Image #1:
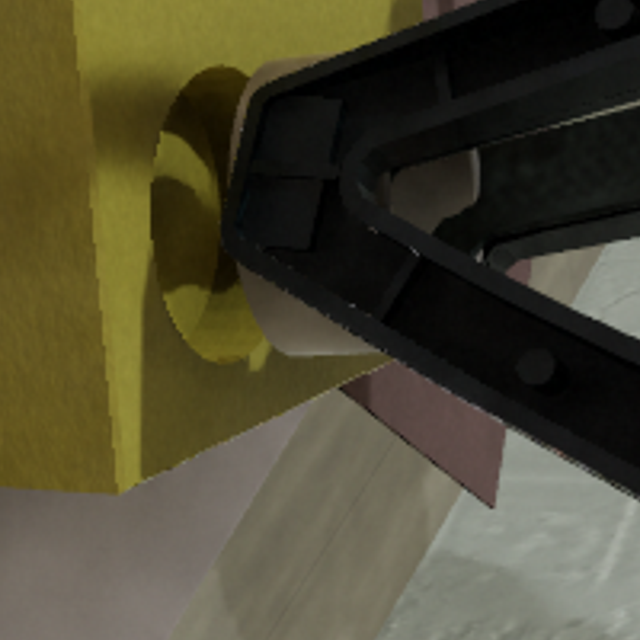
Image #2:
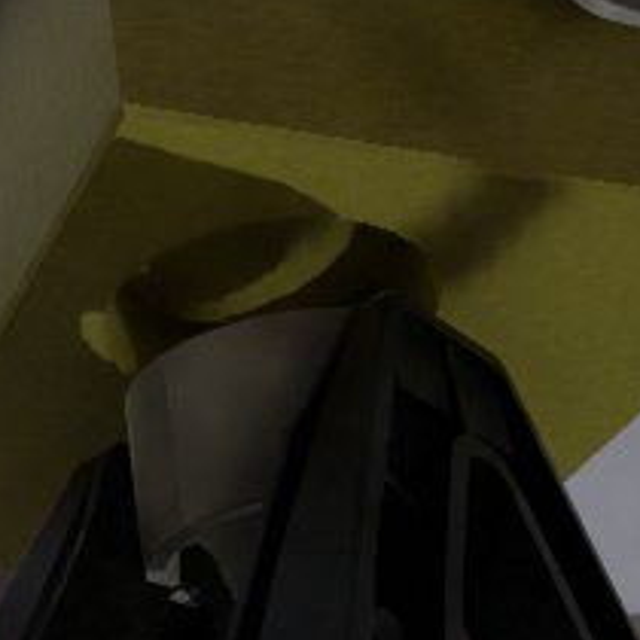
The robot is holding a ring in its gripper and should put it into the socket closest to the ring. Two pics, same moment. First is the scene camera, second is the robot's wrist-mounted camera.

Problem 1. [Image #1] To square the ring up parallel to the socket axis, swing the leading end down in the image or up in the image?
up
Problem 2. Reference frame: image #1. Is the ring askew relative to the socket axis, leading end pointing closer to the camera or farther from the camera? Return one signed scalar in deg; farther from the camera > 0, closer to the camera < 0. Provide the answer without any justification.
-4.8
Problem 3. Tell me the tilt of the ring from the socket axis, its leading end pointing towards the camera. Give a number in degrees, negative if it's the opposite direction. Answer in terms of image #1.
+4.8
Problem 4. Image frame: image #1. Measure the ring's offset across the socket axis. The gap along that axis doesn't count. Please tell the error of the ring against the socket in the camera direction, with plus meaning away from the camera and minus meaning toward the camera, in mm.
-0.9 mm
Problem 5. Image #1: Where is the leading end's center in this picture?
[289, 208]
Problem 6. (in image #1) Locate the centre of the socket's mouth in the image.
[226, 215]
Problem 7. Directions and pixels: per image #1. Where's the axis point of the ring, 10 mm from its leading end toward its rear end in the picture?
[400, 198]
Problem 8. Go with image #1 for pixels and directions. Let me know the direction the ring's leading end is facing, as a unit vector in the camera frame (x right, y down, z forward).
[-0.86, 0.03, 0.51]
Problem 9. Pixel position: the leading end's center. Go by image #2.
[295, 386]
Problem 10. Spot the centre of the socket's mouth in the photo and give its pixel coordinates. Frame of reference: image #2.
[272, 316]
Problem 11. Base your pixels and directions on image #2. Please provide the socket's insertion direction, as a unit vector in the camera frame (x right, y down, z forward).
[-0.12, -0.81, 0.57]
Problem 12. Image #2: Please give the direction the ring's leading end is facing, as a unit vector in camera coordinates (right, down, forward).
[-0.12, -0.86, 0.49]
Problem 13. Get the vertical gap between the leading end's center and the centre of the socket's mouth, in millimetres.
6.6 mm
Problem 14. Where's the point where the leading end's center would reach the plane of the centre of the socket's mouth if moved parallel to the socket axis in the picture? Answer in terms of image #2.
[283, 312]
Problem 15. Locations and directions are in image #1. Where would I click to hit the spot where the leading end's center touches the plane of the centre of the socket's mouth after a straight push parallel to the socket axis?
[221, 209]
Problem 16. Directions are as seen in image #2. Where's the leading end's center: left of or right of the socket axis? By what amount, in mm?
right, 0.9 mm
